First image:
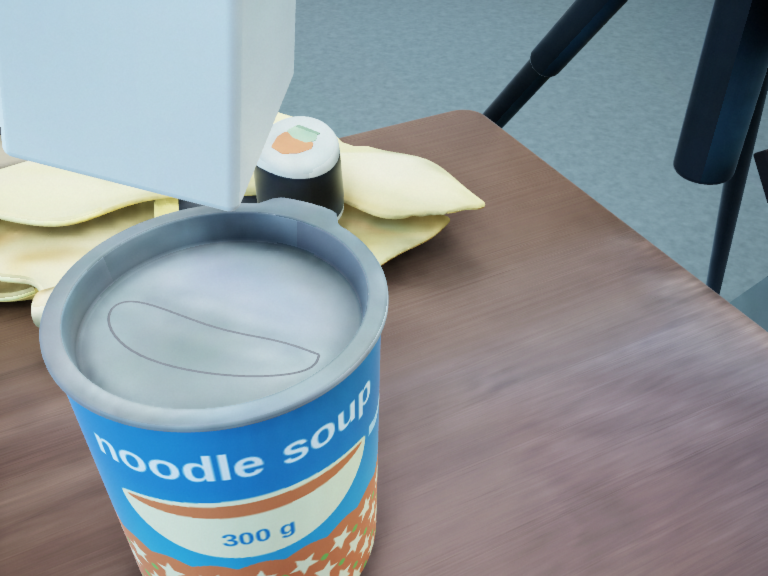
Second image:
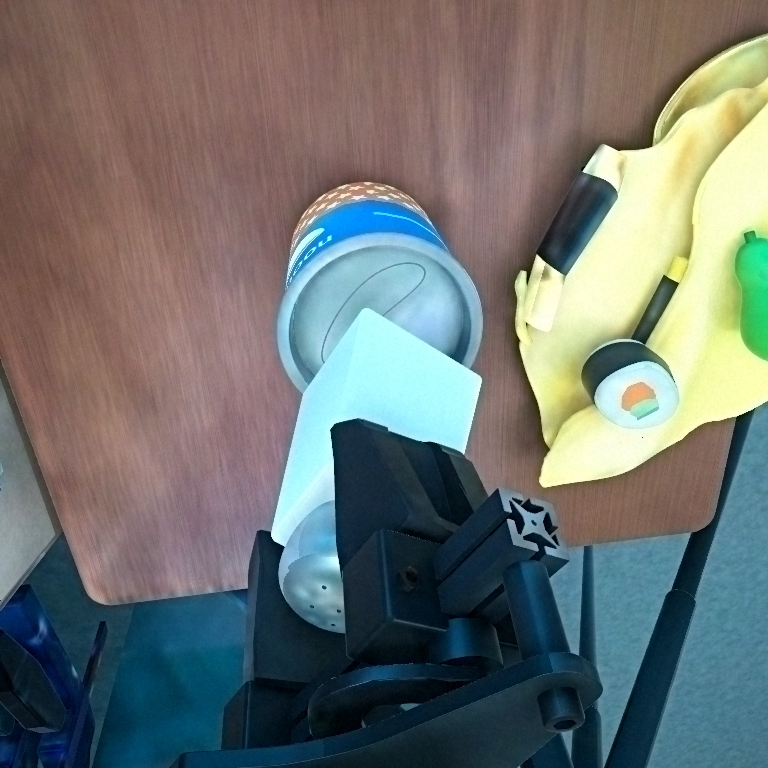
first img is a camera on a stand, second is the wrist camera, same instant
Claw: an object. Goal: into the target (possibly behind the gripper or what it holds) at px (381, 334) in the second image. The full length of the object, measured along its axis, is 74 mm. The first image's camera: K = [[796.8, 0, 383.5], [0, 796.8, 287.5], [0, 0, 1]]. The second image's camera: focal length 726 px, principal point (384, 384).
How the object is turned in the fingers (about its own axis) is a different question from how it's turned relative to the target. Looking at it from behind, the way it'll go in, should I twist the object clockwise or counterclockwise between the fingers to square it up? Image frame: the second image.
counterclockwise
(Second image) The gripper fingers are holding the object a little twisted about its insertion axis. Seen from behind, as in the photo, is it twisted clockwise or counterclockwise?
Clockwise
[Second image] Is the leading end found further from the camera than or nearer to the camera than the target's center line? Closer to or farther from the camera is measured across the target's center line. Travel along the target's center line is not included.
nearer
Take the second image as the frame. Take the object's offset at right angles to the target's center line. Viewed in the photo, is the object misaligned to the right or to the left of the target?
Left
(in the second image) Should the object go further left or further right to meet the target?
right
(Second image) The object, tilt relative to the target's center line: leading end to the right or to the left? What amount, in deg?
16 degrees right
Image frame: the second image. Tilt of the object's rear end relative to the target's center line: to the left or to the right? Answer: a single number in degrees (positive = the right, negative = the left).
-16
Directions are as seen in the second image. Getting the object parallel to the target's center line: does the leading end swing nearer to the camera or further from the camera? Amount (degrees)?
3 degrees further
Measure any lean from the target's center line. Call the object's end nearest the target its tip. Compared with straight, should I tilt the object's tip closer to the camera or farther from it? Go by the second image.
Farther from the camera.
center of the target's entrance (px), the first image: (218, 295)
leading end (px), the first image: (161, 112)
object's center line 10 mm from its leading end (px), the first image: (160, 59)
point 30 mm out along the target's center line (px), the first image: (193, 160)
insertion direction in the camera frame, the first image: [0.01, 0.77, 0.63]
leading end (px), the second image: (390, 385)
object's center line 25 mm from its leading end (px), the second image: (376, 444)
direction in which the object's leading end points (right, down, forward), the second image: [0.14, -0.56, 0.81]
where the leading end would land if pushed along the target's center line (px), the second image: (375, 323)
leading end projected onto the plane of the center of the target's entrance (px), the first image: (200, 306)
